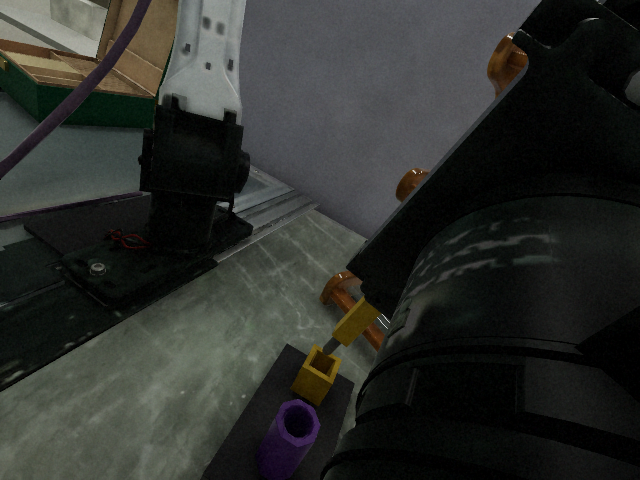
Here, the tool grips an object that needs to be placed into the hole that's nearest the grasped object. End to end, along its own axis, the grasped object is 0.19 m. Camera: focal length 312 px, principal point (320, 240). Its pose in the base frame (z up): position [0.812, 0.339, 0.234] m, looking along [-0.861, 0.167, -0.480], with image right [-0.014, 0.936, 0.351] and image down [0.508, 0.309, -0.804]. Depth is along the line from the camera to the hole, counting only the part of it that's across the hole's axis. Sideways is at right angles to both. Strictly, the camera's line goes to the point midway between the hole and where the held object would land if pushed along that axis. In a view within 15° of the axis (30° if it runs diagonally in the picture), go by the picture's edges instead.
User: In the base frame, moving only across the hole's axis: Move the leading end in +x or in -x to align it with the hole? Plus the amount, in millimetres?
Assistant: +x, 2 mm
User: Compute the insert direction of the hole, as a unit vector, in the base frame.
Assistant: [0.00, 0.00, -1.00]
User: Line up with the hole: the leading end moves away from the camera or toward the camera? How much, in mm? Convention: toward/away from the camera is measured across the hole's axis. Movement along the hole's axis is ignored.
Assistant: toward, 1 mm
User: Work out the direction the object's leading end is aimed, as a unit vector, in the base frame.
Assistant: [-0.02, -0.21, -0.98]
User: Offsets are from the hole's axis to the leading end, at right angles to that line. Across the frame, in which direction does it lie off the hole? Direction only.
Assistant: left
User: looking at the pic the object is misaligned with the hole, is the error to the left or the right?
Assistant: to the left
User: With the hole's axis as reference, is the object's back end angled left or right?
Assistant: right
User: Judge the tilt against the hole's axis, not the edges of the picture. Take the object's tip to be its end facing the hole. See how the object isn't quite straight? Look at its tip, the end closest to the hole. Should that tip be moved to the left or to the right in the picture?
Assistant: Right
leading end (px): (325, 352)
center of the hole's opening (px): (322, 362)
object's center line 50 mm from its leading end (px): (363, 312)
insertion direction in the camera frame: [-0.35, 0.80, 0.48]
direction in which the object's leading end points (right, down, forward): [-0.54, 0.71, 0.45]
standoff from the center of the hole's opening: 10 mm
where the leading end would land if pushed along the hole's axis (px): (320, 360)
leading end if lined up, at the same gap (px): (327, 354)
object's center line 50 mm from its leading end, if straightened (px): (351, 306)
